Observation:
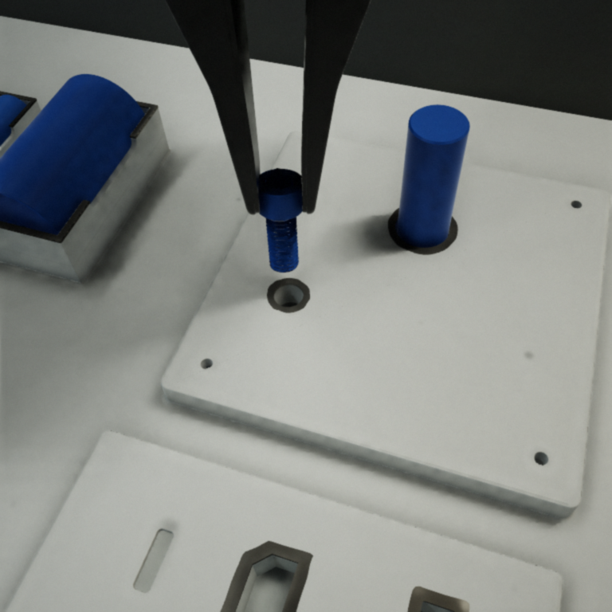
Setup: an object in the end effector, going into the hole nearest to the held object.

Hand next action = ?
Swing the object's rear end 2 degrees left and 11 degrees toward the camera, pivoting on its bottom. Move the object 4.4 mm toward the camera. Then slide it straight in.
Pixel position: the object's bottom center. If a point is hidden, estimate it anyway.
(284, 264)
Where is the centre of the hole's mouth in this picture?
(288, 294)
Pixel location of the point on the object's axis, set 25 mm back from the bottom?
(280, 191)
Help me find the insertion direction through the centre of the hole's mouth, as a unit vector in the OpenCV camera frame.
[0.04, 0.58, 0.81]
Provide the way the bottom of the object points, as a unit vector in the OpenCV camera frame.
[0.02, 0.72, 0.69]
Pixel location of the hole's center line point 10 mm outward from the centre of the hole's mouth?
(286, 273)
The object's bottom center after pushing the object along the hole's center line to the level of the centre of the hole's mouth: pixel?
(286, 283)
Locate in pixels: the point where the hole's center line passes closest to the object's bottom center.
(286, 276)
